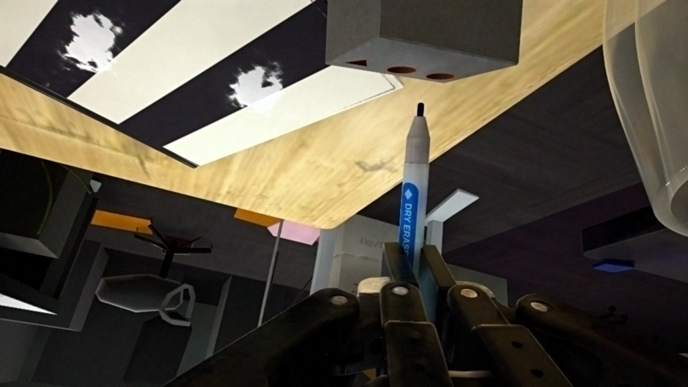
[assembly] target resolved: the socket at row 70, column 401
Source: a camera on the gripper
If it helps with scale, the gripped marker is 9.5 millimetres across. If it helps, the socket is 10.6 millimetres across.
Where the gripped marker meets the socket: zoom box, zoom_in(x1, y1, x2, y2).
zoom_in(340, 30, 530, 220)
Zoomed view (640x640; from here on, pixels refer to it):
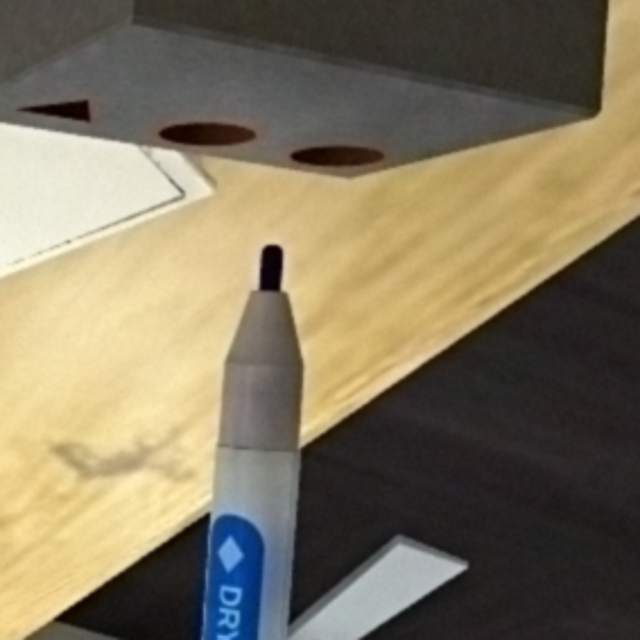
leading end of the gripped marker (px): [273, 244]
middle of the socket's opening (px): [207, 134]
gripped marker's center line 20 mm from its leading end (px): [259, 427]
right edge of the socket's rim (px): [256, 135]
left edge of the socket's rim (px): [158, 134]
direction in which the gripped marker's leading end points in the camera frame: [0.04, -0.99, -0.17]
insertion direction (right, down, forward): [0.04, -1.00, -0.06]
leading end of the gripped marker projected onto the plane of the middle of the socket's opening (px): [279, 135]
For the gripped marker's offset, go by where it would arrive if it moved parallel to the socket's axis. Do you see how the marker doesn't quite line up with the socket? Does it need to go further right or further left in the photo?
It needs to go further left.
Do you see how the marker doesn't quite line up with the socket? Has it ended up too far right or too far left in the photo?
It's ended up too far right.
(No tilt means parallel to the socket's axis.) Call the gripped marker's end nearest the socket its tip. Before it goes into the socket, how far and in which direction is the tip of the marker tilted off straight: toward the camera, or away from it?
6° toward the camera
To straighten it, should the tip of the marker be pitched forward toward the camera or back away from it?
The tip should be pitched back away from the camera.
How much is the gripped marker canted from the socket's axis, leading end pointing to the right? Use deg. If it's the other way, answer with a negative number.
1
